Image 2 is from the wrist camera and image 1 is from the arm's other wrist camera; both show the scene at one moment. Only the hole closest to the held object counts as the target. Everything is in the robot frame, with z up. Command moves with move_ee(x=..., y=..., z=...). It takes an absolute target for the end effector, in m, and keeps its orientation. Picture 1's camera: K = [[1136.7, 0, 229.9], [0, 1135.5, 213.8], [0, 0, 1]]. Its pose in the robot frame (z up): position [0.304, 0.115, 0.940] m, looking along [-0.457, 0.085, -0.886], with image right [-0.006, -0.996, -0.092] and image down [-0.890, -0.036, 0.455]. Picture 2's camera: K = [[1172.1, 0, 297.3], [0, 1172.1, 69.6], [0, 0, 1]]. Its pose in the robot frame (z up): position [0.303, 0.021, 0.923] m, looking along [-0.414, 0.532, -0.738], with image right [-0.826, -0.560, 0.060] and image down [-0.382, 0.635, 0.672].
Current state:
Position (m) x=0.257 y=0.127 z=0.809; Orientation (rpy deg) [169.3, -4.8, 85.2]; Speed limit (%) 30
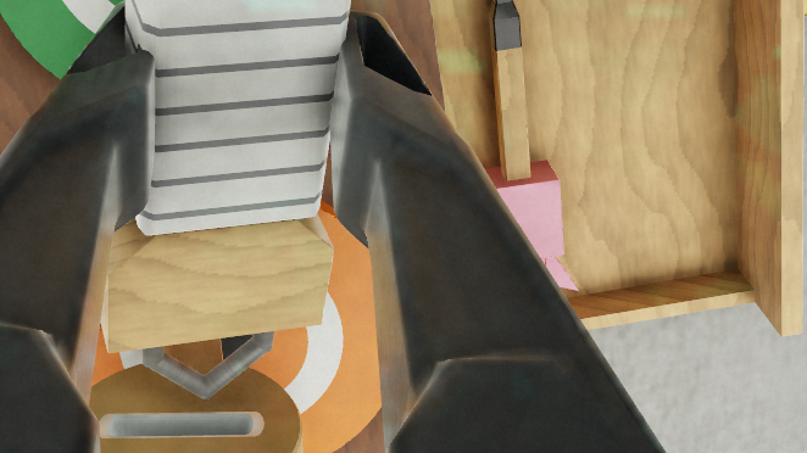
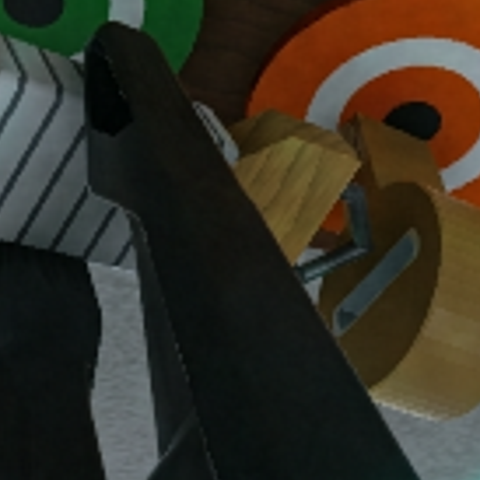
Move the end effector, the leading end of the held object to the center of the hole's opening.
move_ee(x=0.255, y=0.130, z=0.813)
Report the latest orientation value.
[169.3, -4.8, 85.2]
